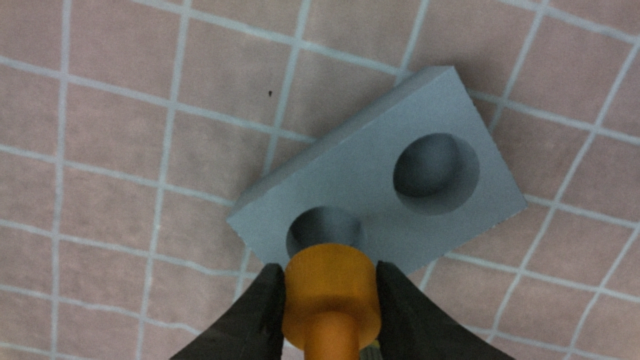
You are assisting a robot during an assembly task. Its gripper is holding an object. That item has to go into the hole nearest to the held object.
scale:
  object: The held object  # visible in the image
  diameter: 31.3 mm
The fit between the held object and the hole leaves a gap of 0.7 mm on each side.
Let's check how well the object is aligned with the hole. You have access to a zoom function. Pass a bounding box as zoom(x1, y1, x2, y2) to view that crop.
zoom(190, 140, 410, 360)
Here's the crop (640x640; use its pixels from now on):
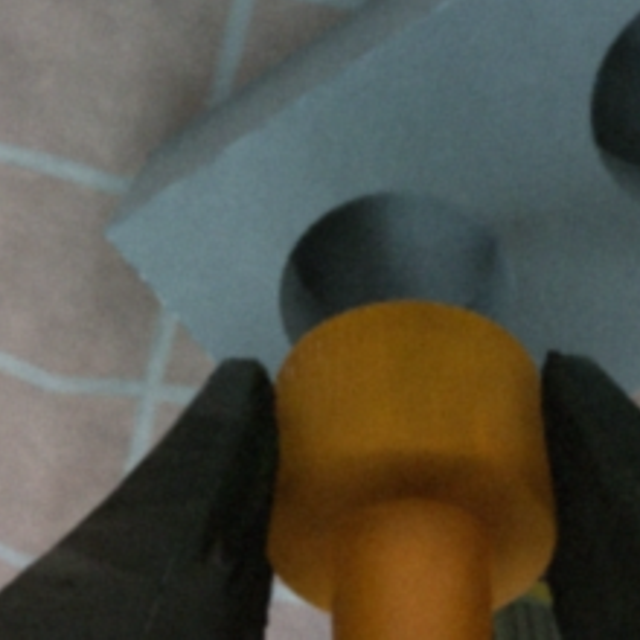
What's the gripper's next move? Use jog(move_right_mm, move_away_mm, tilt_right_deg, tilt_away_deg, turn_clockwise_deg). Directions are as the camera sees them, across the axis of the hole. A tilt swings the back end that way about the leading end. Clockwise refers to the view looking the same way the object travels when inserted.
jog(-0.5, -0.6, 1, -13, 0)
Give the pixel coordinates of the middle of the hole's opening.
(397, 301)
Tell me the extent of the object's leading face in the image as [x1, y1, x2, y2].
[273, 298, 540, 486]
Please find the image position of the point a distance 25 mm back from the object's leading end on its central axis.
(413, 599)
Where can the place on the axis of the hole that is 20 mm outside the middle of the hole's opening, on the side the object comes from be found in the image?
(401, 383)
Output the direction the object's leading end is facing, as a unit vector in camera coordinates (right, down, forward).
[0.00, -0.52, 0.85]
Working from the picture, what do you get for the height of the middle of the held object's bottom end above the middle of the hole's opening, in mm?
22.3 mm
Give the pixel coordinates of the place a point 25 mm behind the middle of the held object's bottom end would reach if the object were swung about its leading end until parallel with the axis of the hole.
(416, 555)
